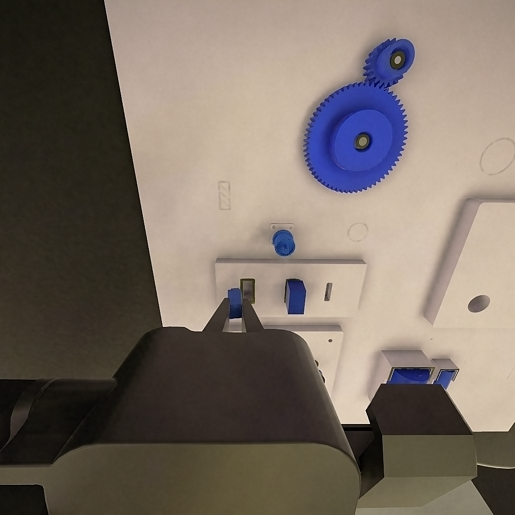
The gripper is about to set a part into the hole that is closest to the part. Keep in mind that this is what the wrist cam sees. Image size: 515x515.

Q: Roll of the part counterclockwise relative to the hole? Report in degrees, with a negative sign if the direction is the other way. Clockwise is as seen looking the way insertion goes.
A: 5.5
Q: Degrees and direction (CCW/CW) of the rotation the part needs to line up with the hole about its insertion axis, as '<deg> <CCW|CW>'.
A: 5.5 CW
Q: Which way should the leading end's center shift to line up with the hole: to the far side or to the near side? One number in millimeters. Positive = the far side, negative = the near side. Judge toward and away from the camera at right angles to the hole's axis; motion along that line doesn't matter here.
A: -2.3
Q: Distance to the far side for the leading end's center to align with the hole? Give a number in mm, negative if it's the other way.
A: -2.3
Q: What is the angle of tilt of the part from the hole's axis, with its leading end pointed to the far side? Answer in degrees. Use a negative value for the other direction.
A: 17.4
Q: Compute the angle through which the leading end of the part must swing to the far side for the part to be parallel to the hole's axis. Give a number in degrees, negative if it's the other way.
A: -17.4
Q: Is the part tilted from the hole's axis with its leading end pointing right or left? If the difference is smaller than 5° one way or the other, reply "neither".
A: neither
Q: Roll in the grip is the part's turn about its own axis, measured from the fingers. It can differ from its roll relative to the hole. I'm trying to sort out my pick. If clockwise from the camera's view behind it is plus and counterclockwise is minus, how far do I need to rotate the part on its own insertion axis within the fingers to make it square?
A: 8.0°
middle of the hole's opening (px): (247,291)
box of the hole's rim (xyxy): [242, 280, 252, 301]
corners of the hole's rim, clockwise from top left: (242,280), (252,280), (252,301), (243,301)
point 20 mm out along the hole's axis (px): (247,306)
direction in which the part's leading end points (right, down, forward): [-0.06, -0.13, 0.99]
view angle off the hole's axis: 32.4°
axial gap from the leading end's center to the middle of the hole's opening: 8.8 mm
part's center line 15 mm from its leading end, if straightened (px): (234,311)
